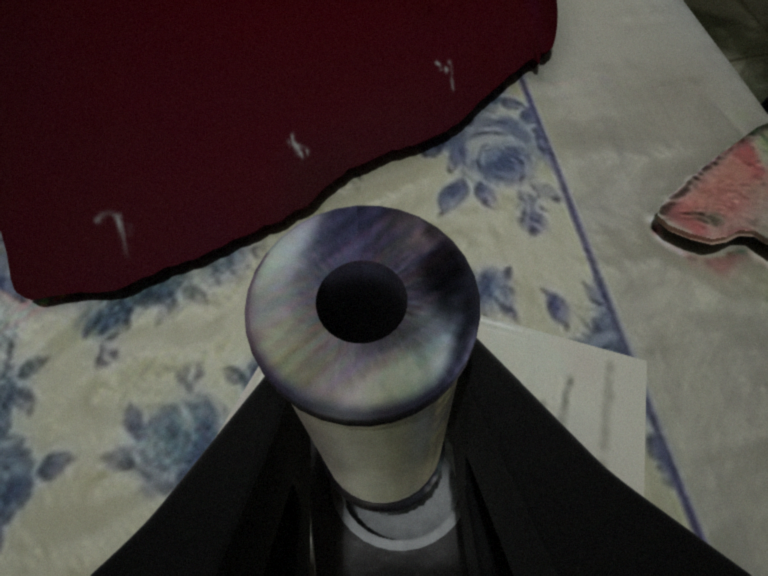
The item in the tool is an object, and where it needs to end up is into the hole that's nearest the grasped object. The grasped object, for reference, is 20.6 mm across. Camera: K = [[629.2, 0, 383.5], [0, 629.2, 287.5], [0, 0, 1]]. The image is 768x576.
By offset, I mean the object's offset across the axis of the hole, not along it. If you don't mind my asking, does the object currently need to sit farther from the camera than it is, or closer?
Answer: closer
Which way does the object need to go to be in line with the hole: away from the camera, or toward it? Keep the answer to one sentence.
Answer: It needs to go toward the camera.
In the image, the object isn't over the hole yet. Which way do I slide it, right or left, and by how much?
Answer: Right, 2.3 mm
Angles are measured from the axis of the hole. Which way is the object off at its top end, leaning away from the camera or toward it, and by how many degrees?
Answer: Toward the camera, 6°
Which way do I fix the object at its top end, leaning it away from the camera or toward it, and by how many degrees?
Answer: Away from the camera, 6°
